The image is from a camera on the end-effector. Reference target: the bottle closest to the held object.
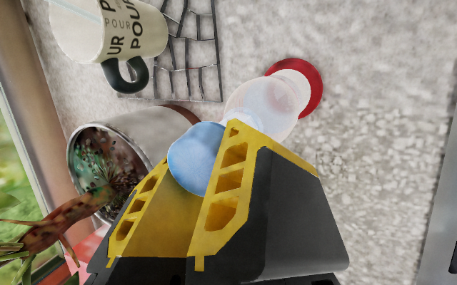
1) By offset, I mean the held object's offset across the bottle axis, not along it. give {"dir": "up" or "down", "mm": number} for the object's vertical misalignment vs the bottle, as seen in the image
{"dir": "up", "mm": 5.2}
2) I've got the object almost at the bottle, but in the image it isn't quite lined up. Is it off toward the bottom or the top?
top
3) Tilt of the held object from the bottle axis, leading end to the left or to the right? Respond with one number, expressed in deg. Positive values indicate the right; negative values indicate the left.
0.7
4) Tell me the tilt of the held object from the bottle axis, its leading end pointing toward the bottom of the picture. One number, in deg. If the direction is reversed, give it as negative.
-9.3
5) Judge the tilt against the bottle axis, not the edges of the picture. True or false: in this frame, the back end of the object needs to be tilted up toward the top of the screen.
True
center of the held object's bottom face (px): (214, 149)
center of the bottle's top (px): (231, 137)
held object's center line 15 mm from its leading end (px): (199, 166)
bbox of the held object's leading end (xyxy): [186, 120, 244, 176]
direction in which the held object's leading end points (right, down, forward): [0.40, -0.47, 0.79]
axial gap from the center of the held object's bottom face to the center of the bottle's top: 35.0 mm
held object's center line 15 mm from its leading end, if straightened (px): (199, 161)
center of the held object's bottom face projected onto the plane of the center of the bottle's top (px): (239, 130)
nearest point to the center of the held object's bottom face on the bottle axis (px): (206, 157)
